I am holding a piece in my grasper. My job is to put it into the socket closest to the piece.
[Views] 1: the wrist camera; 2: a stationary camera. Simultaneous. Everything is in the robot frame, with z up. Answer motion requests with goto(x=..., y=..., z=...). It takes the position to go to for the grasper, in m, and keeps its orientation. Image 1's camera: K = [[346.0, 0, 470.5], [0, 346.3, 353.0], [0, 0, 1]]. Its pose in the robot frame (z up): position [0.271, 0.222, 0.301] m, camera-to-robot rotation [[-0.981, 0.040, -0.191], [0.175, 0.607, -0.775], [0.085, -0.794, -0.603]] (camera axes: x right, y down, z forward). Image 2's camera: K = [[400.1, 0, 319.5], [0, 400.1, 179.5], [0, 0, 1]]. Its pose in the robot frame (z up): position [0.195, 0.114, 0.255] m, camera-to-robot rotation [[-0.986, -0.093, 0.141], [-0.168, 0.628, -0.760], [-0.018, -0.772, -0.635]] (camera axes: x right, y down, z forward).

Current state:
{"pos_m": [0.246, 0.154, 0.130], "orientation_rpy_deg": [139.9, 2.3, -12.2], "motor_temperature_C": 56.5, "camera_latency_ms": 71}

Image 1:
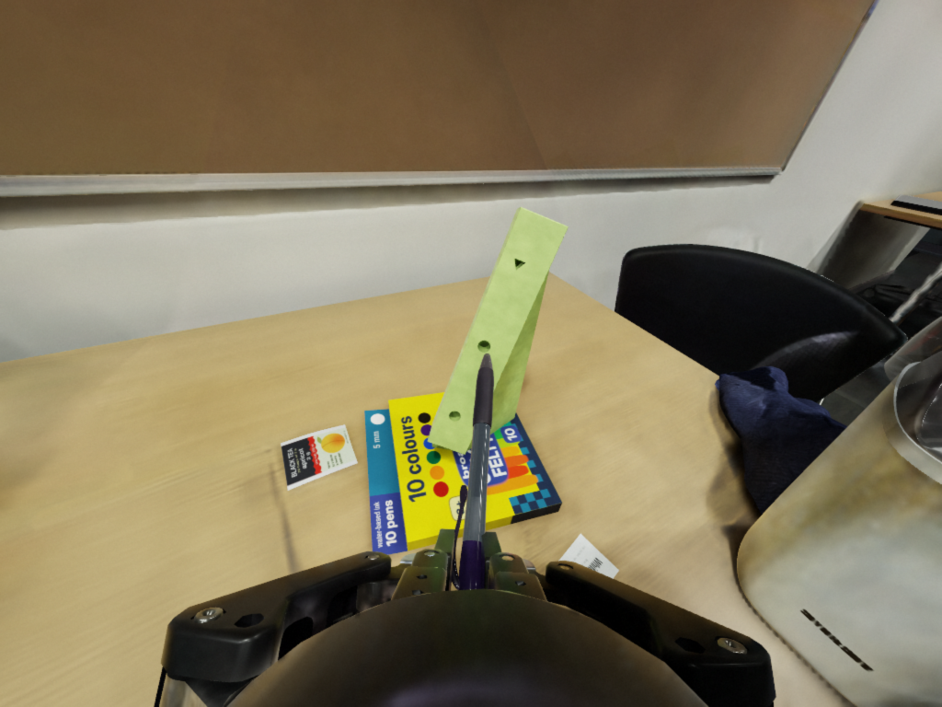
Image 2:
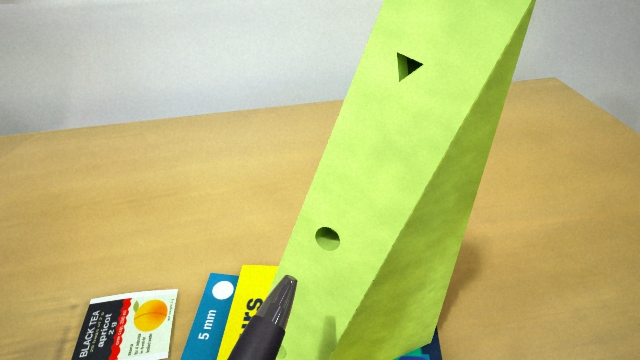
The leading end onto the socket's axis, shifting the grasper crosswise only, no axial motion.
goto(x=0.248, y=0.155, z=0.125)
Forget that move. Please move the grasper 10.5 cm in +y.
goto(x=0.246, y=0.259, z=0.130)
